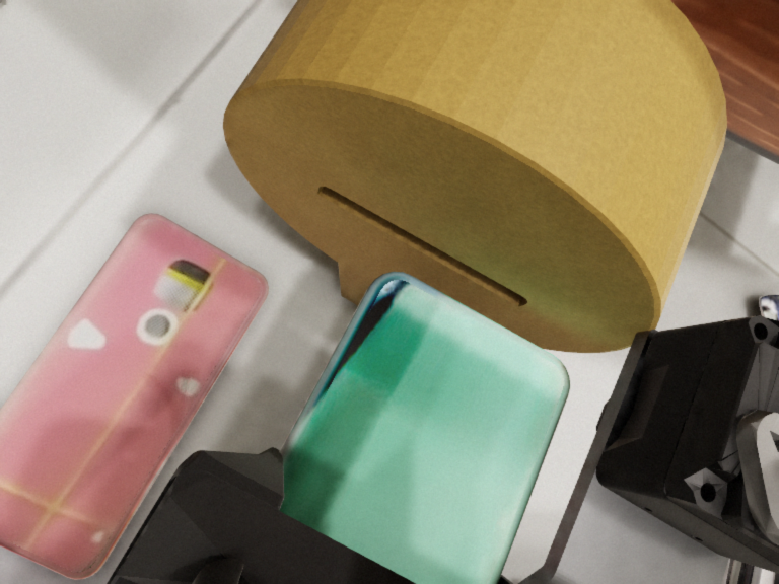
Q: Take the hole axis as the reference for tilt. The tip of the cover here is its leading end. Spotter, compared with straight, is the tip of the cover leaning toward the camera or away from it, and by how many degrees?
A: Away from the camera, 4.2°
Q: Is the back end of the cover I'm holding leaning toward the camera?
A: Yes.
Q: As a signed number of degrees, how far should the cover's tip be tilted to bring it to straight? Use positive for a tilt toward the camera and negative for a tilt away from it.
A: +4.2°
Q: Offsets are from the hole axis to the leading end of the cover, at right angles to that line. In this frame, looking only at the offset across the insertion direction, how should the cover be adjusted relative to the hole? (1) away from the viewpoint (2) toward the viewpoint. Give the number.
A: 2
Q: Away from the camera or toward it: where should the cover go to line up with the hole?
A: Toward it
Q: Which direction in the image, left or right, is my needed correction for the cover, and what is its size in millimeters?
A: Left, 28.3 mm
